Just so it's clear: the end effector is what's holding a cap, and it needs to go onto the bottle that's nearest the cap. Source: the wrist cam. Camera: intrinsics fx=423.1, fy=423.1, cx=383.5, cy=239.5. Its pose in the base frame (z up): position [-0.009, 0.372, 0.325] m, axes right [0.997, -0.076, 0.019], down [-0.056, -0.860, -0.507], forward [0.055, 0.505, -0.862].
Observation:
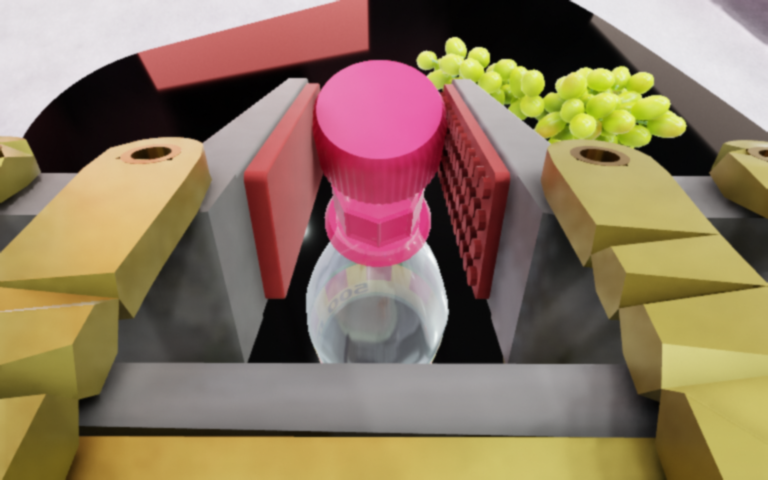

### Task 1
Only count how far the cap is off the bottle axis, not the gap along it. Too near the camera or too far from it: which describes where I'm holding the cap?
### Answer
Too far from it.
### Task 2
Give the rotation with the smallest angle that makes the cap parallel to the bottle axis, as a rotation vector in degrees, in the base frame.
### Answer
[-6, 2, 0]
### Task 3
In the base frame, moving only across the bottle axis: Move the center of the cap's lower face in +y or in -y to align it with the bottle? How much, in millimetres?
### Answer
-y, 2 mm
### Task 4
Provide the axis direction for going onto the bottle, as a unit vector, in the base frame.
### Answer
[0.00, 0.00, -1.00]
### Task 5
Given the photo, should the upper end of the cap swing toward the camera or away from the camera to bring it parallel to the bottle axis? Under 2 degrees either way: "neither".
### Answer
away
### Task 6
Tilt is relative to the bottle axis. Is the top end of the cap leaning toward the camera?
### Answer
Yes
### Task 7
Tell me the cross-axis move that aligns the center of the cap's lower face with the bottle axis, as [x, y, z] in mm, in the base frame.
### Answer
[-0.4, -2.4, 0.0]
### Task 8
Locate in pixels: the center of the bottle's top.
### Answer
(378, 184)
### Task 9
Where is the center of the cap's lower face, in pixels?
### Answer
(379, 151)
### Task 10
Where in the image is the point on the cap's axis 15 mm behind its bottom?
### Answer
(379, 109)
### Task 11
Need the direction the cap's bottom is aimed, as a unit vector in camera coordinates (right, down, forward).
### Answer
[0.00, 0.41, 0.91]
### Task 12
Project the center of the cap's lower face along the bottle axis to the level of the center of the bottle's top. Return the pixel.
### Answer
(379, 177)
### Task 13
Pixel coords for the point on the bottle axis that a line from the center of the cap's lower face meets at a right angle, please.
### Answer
(378, 158)
